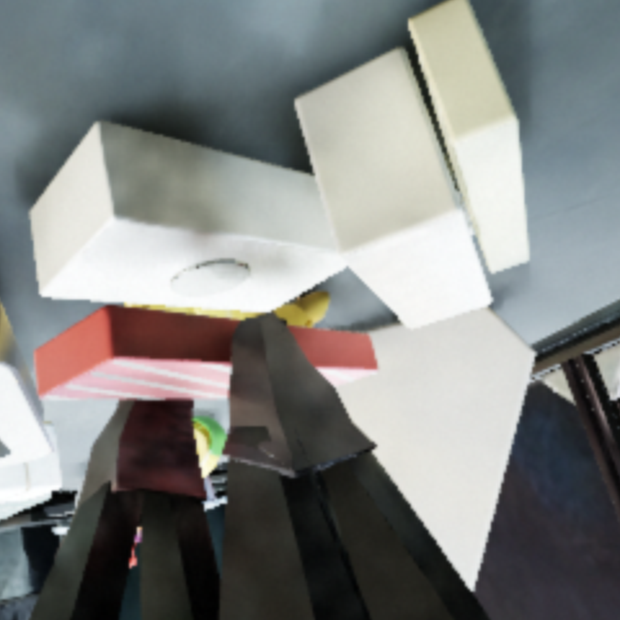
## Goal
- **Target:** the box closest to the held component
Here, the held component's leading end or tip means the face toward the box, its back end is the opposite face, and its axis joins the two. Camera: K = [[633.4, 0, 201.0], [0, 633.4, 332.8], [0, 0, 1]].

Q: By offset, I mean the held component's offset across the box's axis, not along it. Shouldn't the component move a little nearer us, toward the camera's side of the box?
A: No

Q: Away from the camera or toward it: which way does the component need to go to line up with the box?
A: away

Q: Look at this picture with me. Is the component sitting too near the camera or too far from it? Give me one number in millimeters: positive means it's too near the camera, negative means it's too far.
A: +10 mm
